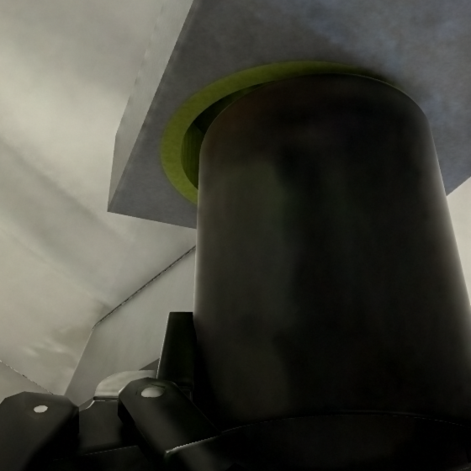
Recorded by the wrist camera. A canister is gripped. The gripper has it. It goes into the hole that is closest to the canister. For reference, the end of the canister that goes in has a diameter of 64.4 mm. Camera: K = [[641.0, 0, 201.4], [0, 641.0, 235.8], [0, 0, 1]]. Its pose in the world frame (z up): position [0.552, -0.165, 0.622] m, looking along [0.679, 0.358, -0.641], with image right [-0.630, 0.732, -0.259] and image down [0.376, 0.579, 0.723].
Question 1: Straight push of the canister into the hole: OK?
Not yet. Move the canister 6.4 mm left and 6.4 mm to the far side. Then push it straight in.
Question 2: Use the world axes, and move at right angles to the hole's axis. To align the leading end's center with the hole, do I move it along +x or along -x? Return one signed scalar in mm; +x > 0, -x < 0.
9.0
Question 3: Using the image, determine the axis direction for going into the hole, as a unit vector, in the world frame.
[0.00, -0.30, -0.95]
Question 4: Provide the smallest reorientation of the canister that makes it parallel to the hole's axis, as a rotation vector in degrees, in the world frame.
[-1, 1, 0]
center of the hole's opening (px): [290, 157]
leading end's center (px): [312, 151]
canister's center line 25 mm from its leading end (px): [318, 226]
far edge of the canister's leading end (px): [314, 213]
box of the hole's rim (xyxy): [180, 78, 404, 216]
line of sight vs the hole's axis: 53°
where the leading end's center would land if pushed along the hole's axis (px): [311, 142]
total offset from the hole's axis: 9.0 mm
